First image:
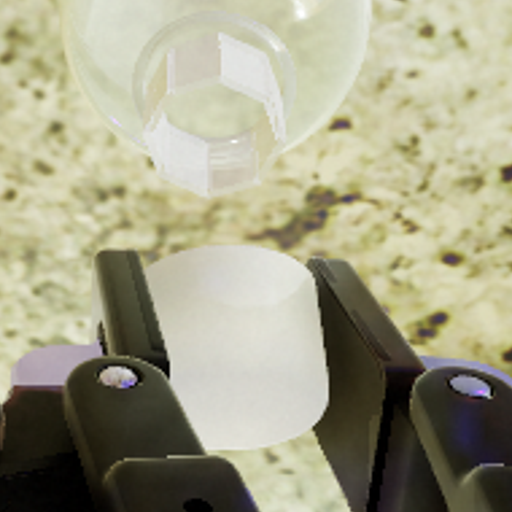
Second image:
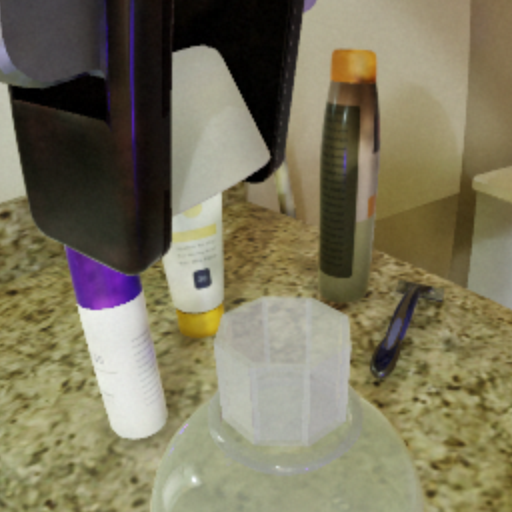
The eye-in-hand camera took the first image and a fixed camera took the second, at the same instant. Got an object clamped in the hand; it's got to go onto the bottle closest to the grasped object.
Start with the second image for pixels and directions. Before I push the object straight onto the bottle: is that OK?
No. Swing the object's rear end 21 degrees right and 7 degrees towards the camera, pivoting on its leading end. Move the object 13 mm right and 6 mm towards the camera. Then guide it straight on.
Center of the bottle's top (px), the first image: (214, 138)
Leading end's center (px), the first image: (221, 295)
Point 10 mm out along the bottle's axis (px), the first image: (215, 171)
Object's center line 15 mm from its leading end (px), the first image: (229, 387)
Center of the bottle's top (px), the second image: (283, 328)
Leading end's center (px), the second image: (185, 195)
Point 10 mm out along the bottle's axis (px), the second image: (281, 272)
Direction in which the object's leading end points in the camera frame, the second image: [0.40, 0.80, 0.44]
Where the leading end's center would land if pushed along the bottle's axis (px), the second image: (200, 316)
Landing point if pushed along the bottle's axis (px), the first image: (218, 215)
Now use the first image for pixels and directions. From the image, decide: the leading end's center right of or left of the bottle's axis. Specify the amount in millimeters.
0 mm
